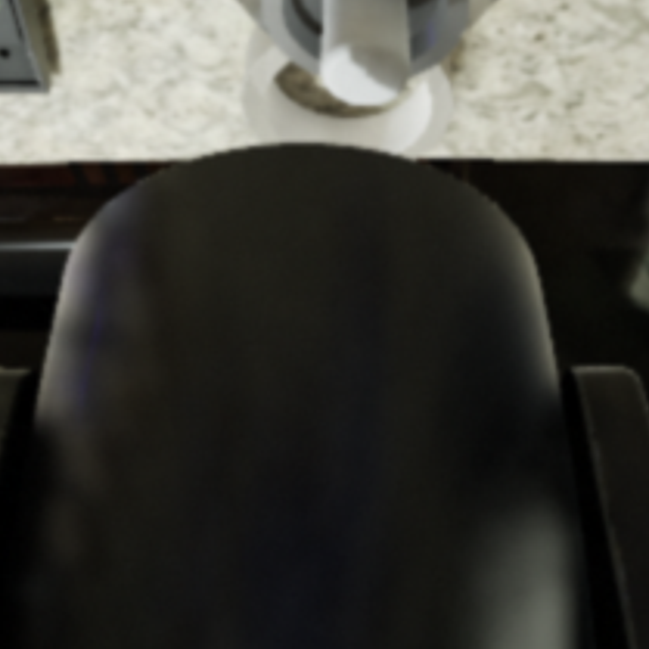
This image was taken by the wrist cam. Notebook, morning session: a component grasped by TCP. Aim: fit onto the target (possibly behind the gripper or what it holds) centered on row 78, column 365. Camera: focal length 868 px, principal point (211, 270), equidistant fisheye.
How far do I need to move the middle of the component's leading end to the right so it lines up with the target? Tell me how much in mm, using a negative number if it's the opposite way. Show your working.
Leading end at (300, 318), target at (365, 78)
Gap along the axis ≈ 36.5 mm
Pushed straight on, it lands at (315, 79)
Its miss has a component of 50.3 px to the left
Scale that way ≈ 7.53 px/mm
Offset = 50.3 / 7.53 = 6.7 mm
Answer: +6.7
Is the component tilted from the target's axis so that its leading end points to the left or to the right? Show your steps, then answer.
Leading end at (300, 318)
30 mm back along its center line: (297, 586)
If it were straight, that would be at (277, 594)
The difference has a component of 19.7 px to the right
At about 10.9 px/mm, that's 19.7 / 10.9 = 1.8 mm
Its tail end leans asin(1.8 / 30) = 3° that way, so its leading end points to the left
Answer: left
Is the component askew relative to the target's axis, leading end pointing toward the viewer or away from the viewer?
away
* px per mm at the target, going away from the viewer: 5.4
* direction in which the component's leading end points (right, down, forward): [0.06, -0.77, 0.63]
